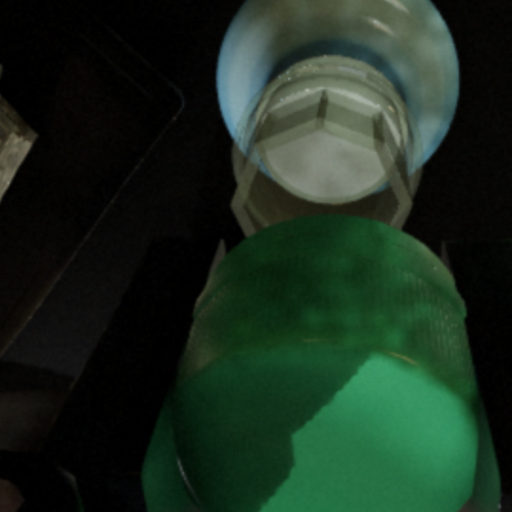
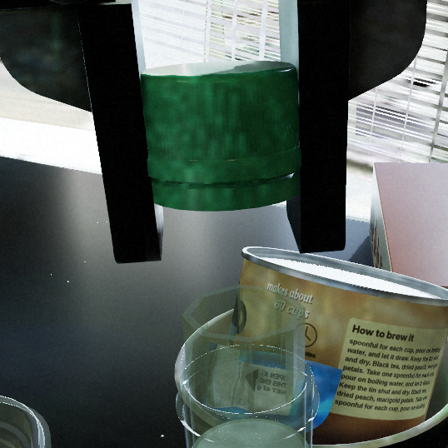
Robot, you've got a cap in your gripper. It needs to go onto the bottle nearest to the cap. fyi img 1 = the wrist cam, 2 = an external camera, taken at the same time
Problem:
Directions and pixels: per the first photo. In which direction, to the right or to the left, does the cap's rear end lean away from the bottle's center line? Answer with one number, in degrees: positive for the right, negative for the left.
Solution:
1.3
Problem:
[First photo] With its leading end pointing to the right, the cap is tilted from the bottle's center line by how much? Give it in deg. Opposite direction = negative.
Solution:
-1.3
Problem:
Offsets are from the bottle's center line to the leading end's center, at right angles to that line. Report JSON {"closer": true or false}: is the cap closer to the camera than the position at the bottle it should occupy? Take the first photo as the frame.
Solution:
{"closer": false}
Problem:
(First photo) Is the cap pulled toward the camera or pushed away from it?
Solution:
pushed
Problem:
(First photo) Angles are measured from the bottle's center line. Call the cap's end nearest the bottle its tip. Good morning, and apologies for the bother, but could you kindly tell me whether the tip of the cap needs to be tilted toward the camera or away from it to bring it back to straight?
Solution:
Away
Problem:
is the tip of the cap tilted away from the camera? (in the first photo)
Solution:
no
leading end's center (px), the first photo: (331, 329)
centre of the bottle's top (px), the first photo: (320, 205)
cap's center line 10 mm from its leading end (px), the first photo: (328, 396)
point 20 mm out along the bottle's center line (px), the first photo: (310, 284)
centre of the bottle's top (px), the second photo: (243, 311)
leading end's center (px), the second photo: (225, 191)
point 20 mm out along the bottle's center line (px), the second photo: (239, 196)
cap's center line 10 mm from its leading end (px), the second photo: (221, 126)
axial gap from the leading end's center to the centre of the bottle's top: 19.1 mm
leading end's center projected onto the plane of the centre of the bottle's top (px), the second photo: (231, 297)
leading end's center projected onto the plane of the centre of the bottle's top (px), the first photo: (337, 247)
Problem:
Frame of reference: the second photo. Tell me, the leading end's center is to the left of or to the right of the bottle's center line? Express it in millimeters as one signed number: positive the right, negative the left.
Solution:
-2.1
